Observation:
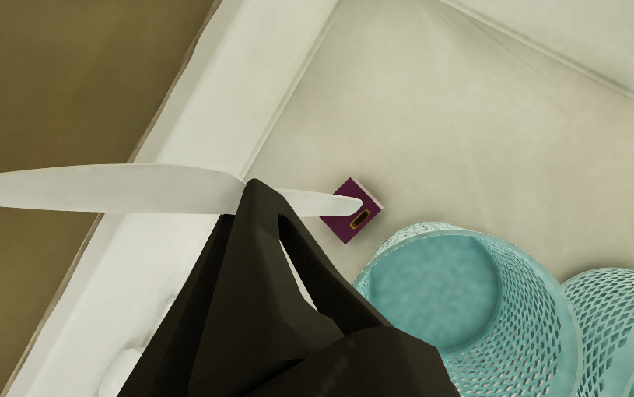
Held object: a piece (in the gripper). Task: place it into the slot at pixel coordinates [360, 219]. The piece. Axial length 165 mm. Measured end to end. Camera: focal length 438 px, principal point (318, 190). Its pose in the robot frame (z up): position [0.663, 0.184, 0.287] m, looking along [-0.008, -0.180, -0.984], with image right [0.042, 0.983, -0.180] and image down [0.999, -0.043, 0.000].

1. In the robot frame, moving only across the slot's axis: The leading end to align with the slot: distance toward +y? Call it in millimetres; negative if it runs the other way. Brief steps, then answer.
Move to the right ≈ -1.9 mm, along [0.04, 1.00, 0.00]
Move toward the bottom of the picture ≈ 7.9 mm, along [1.00, -0.04, 0.00]
y: -1.9 × 1.0 + 7.9 × -0.04 = -2.2 mm
=> -2.2
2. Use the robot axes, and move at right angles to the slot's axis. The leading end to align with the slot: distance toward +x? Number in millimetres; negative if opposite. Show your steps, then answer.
Move to the right ≈ -1.9 mm, along [0.04, 1.00, 0.00]
Move toward the bottom of the picture ≈ 7.9 mm, along [1.00, -0.04, 0.00]
x: -1.9 × 0.04 + 7.9 × 1.0 = 7.8 mm
=> 7.8
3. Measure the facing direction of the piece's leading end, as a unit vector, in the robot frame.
[0.08, 0.31, -0.95]
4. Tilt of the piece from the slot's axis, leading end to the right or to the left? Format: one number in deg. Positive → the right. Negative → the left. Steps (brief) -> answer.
Leading end at (357, 207)
50 mm back along its center line: (306, 203)
If it were straight, that would be at (345, 212)
The difference has a component of 39.7 px to the left
At about 2.53 px/mm, that's 39.7 / 2.53 = 15.7 mm
Its rear end leans asin(15.7 / 50) = 18° that way, so its leading end points to the right
=> 18
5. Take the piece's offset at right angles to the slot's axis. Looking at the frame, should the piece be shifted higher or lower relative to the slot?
Lower
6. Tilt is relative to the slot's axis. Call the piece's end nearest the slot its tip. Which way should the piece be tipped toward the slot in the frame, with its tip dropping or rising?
rising
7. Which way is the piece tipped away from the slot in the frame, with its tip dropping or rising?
dropping
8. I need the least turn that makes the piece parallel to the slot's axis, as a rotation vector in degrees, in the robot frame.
[-18, 5, 0]
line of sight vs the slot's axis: 6 degrees
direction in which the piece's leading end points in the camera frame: [0.48, 0.07, 0.88]
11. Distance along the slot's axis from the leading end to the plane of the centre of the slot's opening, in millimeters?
Can't tell exactly from nearly end-on: about 19 to 46 mm. A side view would help.
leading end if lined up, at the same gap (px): (353, 223)
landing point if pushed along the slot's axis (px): (363, 205)
